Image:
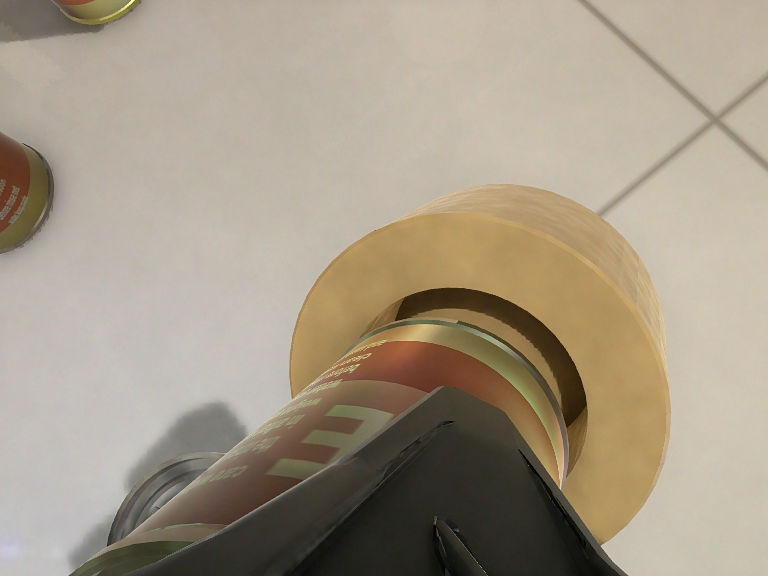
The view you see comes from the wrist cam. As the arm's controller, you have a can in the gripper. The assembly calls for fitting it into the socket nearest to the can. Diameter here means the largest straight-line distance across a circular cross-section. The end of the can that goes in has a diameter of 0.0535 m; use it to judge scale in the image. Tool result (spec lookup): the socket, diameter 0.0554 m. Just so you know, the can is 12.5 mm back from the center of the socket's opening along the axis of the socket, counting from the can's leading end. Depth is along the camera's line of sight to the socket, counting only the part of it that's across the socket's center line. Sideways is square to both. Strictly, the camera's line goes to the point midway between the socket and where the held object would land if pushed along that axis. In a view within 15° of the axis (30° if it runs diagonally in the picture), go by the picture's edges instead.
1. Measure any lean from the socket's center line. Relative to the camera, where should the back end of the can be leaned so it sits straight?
Away from the camera
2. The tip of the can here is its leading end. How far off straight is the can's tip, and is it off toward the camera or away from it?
4°, away from the camera
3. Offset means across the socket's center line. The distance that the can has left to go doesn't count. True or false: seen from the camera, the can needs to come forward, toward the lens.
True
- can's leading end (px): x=437, y=438
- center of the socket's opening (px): x=459, y=405
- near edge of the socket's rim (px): x=519, y=306
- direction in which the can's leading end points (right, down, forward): [0.32, -0.22, 0.92]
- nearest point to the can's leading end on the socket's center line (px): x=444, y=431
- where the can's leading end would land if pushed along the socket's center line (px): x=453, y=412
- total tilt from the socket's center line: 4 deg
